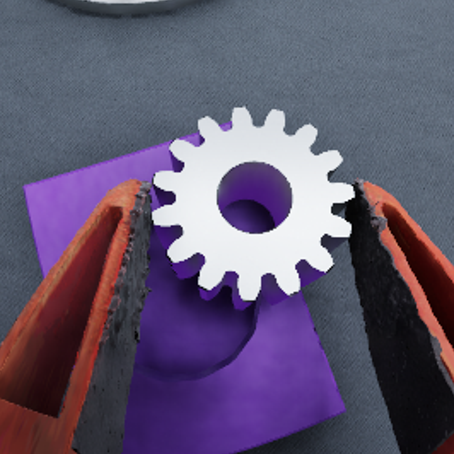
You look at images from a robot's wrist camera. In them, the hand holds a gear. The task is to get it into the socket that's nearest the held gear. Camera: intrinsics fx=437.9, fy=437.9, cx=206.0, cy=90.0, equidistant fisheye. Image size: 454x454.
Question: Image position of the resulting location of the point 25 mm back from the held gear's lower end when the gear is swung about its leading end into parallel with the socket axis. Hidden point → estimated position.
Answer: (254, 211)

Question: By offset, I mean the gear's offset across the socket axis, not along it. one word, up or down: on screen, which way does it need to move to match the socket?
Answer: down

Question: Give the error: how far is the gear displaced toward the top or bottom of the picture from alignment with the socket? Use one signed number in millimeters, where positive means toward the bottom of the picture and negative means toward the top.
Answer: -18.7 mm

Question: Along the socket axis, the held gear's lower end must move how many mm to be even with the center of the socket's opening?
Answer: Hard to tell from nearly end-on: roughly 0 to 8 mm. A side view would help.

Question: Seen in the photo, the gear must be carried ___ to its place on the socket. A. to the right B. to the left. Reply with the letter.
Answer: B

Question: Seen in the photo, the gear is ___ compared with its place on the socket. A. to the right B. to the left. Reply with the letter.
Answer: A

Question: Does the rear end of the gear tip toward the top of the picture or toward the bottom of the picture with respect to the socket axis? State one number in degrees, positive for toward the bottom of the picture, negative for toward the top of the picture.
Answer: -7

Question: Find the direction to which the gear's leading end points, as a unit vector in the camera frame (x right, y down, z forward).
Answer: [0.01, 0.53, 0.85]

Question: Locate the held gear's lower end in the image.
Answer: (245, 227)

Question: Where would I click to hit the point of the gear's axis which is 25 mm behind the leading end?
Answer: (254, 197)

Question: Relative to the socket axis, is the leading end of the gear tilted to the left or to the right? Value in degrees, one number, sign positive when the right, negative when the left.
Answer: 0

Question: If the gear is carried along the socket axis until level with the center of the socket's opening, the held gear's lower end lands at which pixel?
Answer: (243, 230)

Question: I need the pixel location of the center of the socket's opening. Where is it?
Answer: (172, 299)

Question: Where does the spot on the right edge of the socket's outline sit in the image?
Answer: (261, 298)
